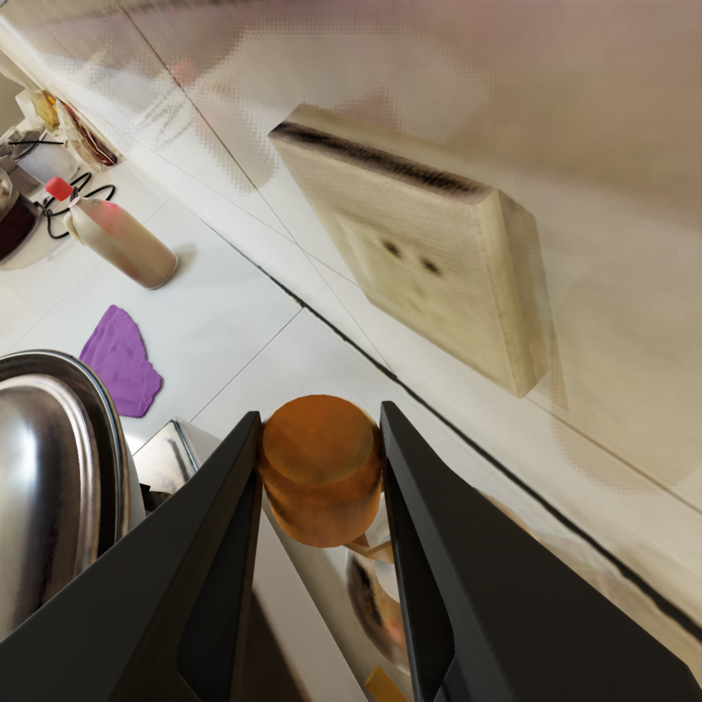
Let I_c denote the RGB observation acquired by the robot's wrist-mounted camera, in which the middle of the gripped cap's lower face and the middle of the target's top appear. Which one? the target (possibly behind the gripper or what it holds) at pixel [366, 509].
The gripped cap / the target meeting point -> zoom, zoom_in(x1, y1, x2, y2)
zoom_in(140, 390, 440, 690)
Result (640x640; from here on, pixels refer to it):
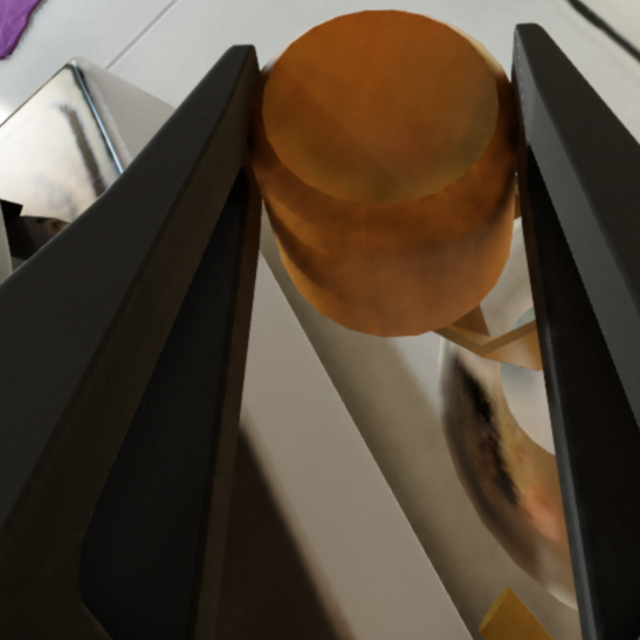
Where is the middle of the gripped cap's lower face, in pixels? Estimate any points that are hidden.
(395, 217)
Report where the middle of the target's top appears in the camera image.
(482, 254)
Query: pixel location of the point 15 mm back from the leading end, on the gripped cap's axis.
(394, 159)
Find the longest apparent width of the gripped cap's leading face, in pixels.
237
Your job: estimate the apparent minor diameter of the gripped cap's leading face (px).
217
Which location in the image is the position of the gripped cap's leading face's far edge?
(304, 157)
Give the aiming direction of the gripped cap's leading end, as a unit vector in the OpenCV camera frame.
[-0.04, 0.75, 0.67]
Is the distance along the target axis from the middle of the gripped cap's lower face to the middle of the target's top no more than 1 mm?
no
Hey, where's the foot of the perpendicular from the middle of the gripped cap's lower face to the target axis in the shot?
(428, 228)
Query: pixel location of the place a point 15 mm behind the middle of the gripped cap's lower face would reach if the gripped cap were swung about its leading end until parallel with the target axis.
(342, 191)
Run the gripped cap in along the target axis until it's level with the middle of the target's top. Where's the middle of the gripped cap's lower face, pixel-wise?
(452, 244)
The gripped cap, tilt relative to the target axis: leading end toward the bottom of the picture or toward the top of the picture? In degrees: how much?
25.8 deg down
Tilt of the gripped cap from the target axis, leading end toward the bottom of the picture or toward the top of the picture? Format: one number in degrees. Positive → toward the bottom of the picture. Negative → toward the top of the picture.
25.8
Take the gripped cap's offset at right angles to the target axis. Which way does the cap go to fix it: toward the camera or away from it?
Toward the camera, 5.6 mm.
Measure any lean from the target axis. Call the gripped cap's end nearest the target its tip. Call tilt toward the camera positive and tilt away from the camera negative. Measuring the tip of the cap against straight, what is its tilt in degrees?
-17.3°
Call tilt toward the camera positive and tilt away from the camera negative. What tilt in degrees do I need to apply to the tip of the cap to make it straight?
+17.3°
